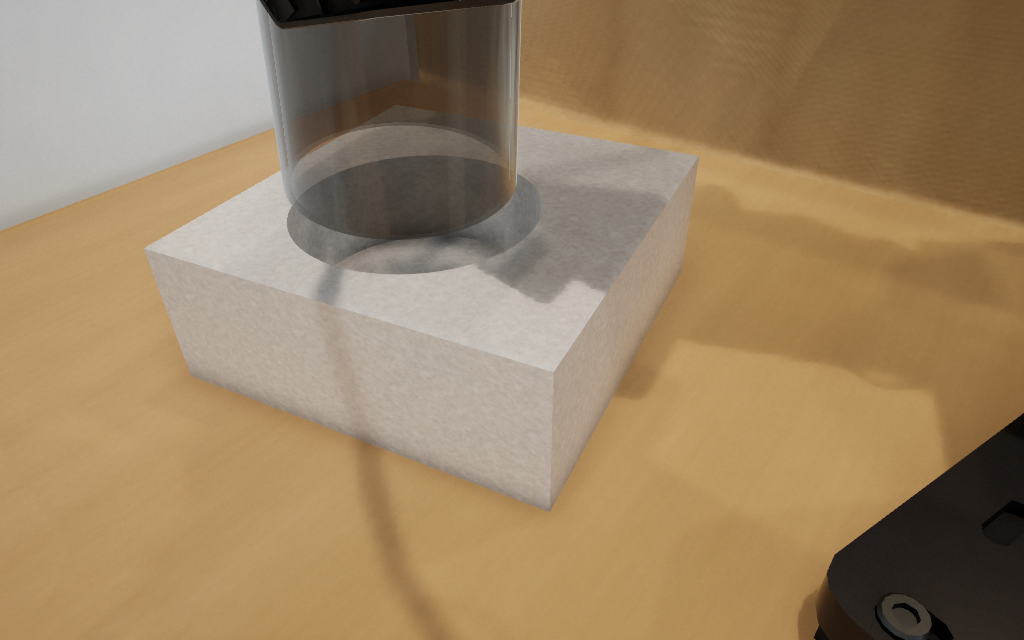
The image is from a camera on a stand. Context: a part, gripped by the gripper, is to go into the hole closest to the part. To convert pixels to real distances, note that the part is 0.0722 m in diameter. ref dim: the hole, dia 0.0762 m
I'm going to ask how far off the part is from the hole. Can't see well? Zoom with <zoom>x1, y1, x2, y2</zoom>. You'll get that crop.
<zoom>180, 0, 730, 550</zoom>
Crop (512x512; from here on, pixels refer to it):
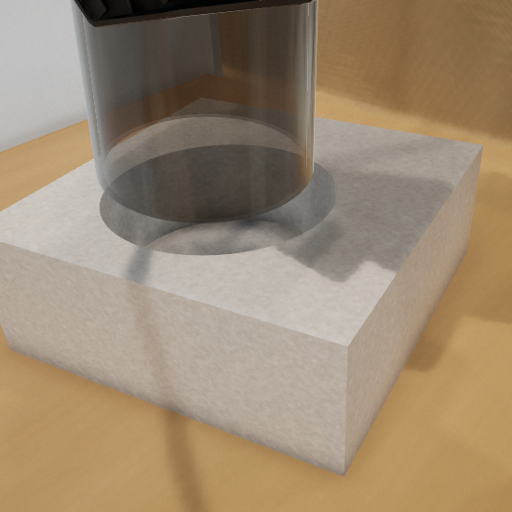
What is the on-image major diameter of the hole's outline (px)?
239 px
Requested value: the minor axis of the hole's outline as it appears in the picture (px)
109 px
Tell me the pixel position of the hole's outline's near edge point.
[227, 254]
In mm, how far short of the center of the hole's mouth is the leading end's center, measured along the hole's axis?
4.3 mm
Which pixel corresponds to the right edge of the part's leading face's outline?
[312, 158]
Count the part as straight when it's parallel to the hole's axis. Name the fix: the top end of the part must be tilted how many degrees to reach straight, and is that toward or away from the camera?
5 degrees away from the camera
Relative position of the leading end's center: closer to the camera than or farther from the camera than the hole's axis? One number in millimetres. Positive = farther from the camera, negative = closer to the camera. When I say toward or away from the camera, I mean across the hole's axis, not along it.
+14.4
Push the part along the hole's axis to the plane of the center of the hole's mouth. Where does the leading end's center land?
[208, 173]
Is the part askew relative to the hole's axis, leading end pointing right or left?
left
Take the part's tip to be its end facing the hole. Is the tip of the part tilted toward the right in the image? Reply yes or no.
no
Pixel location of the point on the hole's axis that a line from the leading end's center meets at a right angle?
[218, 180]
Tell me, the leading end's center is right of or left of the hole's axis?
left
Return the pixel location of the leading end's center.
[206, 162]
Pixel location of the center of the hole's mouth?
[220, 192]
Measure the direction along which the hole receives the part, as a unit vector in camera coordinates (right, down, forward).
[0.01, 0.81, 0.59]
